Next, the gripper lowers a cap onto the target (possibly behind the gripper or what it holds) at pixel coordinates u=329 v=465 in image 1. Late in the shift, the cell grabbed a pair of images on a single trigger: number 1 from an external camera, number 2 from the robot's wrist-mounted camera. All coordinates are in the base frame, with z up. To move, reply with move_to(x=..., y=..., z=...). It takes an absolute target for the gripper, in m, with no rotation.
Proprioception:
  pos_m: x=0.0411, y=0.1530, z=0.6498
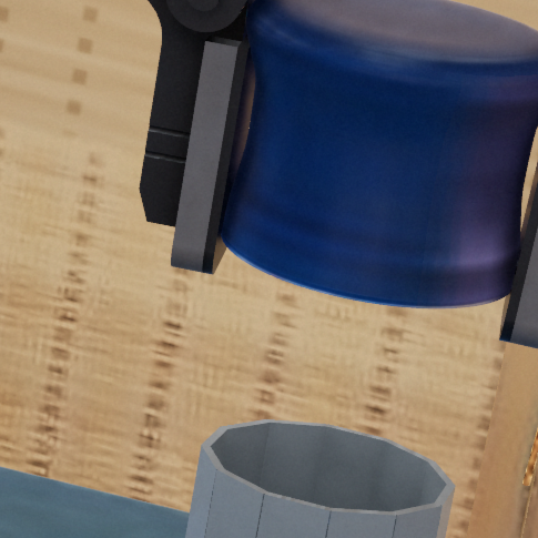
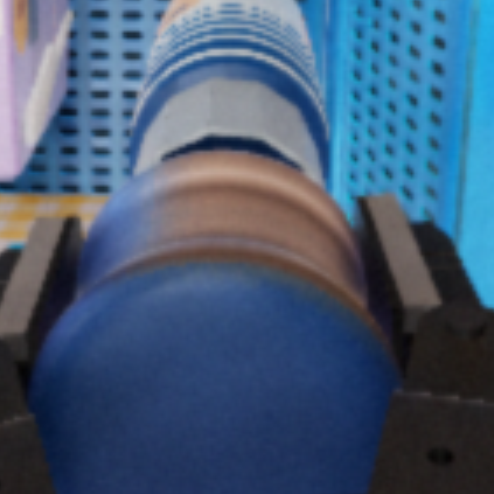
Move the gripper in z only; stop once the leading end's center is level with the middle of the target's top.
move_to(x=0.0411, y=0.1530, z=0.6161)
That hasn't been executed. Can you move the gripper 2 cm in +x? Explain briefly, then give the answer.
Now at x=0.0411, y=0.1530, z=0.6498
Move by x=0.0200, y=0.0000, z=0.0000
x: 0.0411 + 0.0200 = 0.0611
y: 0.1530 + 0.0000 = 0.1530
z: 0.6498 + 0.0000 = 0.6498
=> move_to(x=0.0611, y=0.1530, z=0.6498)
